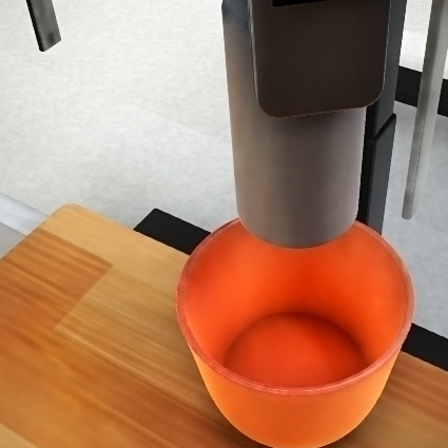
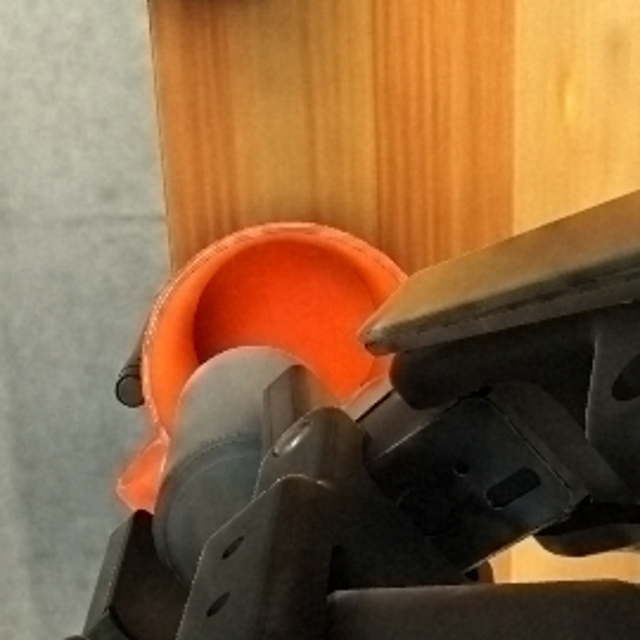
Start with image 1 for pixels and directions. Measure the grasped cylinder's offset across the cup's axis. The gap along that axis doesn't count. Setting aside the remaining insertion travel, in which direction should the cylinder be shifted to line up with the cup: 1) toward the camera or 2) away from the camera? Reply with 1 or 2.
1
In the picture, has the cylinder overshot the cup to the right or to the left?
It has overshot to the right.
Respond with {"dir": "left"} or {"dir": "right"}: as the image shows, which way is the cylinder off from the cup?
{"dir": "right"}
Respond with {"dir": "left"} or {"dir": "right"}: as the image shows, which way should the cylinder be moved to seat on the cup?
{"dir": "left"}
